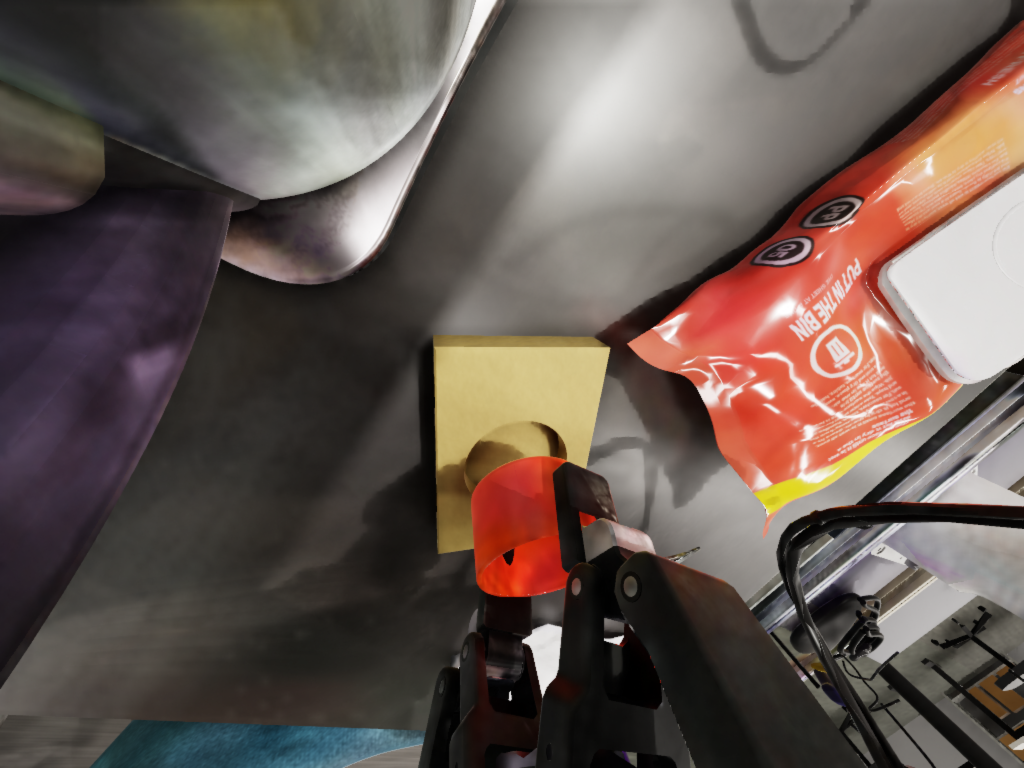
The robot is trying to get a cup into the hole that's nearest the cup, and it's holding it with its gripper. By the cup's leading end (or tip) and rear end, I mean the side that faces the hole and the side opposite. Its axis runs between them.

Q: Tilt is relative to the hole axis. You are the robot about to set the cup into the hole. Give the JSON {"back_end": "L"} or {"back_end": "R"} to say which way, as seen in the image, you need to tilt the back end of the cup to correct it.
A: {"back_end": "R"}

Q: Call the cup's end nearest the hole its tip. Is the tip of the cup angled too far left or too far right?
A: Too far right

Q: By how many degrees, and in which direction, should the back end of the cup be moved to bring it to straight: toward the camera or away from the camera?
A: 13.3°, toward the camera

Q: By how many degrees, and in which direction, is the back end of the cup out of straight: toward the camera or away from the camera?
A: 13.3°, away from the camera

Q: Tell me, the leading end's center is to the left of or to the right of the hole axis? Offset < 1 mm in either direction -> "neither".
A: neither
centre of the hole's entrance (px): x=517, y=467
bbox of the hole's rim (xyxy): [463, 421, 566, 508]
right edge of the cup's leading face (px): x=578, y=473
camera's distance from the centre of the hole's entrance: 16.8 cm
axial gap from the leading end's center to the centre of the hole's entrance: 16.2 mm
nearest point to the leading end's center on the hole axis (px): x=526, y=489
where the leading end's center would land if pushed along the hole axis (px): x=517, y=466
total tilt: 14.8°
